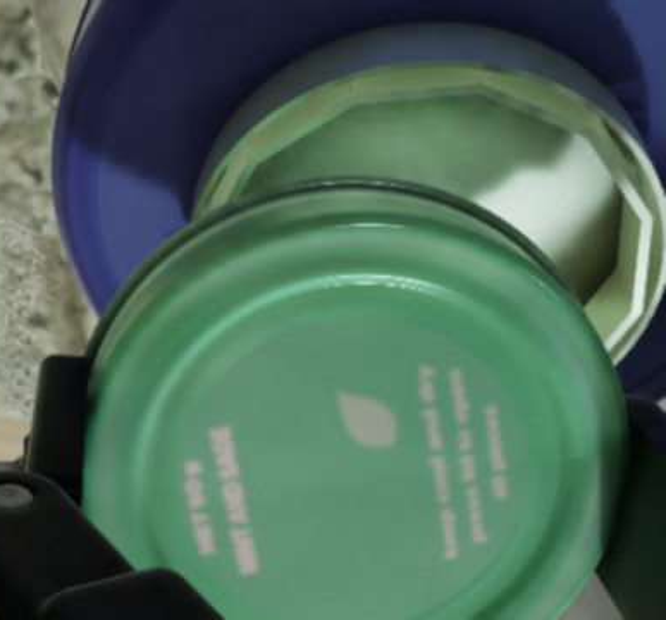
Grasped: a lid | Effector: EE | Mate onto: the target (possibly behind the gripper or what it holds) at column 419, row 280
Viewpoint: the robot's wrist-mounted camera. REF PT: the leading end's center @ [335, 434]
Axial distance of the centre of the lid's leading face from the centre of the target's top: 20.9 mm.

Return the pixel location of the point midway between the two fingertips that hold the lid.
[329, 419]

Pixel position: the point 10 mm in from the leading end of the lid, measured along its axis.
[346, 466]

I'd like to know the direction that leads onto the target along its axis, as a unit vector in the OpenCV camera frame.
[0.13, -0.61, 0.78]

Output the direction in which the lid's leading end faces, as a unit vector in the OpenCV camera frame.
[0.02, -0.33, 0.95]

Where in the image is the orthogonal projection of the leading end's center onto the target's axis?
[429, 376]

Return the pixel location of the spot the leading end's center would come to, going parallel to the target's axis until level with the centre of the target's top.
[333, 338]

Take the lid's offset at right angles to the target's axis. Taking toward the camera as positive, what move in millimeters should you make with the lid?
9.7 mm

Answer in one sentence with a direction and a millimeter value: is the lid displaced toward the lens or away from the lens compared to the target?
It is displaced 9.7 mm away from the lens.

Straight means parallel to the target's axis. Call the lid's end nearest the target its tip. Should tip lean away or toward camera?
toward

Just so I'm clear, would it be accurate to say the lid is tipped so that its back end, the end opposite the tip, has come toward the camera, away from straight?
Yes

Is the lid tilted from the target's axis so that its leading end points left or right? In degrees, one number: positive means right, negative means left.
-9

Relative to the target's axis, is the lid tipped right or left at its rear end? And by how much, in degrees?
right, 9°
